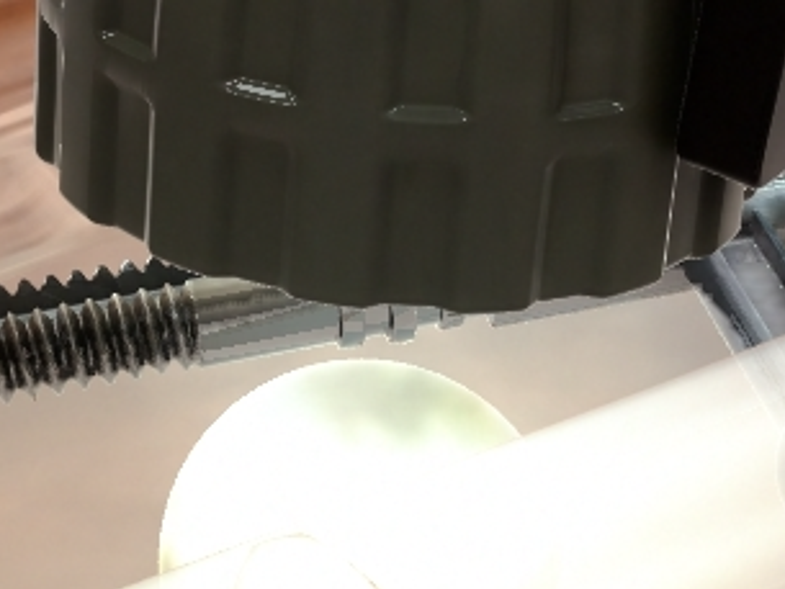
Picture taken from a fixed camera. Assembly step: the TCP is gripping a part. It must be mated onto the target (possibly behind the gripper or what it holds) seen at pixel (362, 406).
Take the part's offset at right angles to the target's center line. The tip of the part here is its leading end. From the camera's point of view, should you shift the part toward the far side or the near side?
The near side
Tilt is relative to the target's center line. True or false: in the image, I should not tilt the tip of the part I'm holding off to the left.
True
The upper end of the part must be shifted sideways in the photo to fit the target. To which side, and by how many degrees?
Left, 4.0°
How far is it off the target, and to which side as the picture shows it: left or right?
3 mm to the right
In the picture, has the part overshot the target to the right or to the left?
It has overshot to the right.
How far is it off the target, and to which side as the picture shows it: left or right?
3 mm to the right
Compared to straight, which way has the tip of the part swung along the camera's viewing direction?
Toward the camera
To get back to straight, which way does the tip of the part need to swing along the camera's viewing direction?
Away from the camera
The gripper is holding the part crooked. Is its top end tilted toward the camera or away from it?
away
